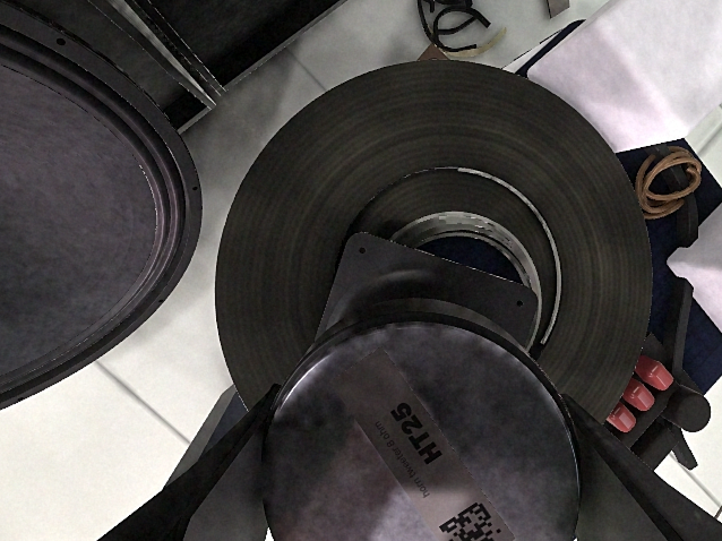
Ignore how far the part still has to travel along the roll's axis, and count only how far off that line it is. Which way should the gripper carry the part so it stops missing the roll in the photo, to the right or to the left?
It should carry it to the right.
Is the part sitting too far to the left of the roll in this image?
Yes
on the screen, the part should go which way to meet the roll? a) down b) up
b
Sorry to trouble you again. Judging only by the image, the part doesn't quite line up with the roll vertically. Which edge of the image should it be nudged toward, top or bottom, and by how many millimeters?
Top, 27.4 mm
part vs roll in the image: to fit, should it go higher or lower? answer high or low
high
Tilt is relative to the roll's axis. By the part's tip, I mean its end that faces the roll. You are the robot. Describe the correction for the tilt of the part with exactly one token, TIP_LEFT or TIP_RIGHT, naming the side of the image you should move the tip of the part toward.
TIP_LEFT
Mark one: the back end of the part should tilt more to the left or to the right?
right
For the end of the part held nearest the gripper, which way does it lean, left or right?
left
